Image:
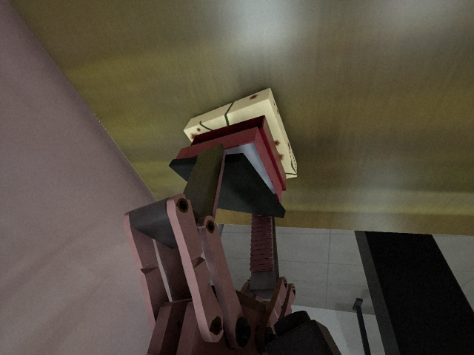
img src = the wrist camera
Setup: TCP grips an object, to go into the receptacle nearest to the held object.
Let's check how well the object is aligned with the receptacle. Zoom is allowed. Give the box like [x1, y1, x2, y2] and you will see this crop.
[180, 80, 400, 300]
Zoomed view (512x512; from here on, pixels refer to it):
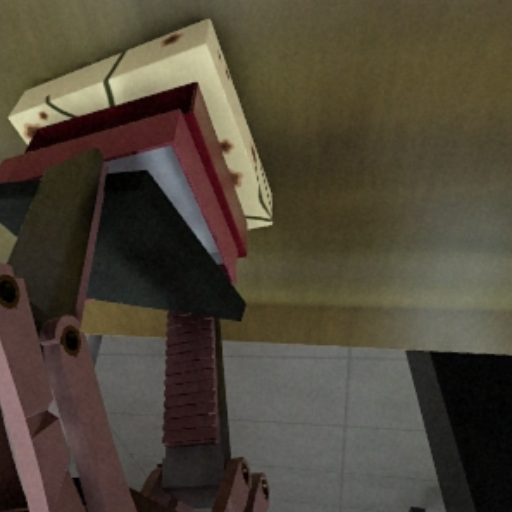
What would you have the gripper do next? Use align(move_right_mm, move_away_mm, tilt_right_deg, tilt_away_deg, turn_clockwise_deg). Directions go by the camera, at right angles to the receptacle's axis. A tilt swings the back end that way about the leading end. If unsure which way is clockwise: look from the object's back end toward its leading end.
align(0.0, 17.3, 10, -16, 5)
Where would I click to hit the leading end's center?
[114, 243]
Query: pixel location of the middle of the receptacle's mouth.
[115, 238]
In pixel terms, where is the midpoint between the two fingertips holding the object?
[144, 224]
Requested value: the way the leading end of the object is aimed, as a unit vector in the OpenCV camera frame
[0.38, -0.81, 0.45]
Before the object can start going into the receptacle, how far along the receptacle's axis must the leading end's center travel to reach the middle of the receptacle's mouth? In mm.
17.4 mm
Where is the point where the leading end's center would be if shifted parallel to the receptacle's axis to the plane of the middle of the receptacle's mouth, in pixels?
[122, 211]
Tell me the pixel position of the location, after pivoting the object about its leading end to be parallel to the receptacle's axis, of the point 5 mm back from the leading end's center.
[111, 252]
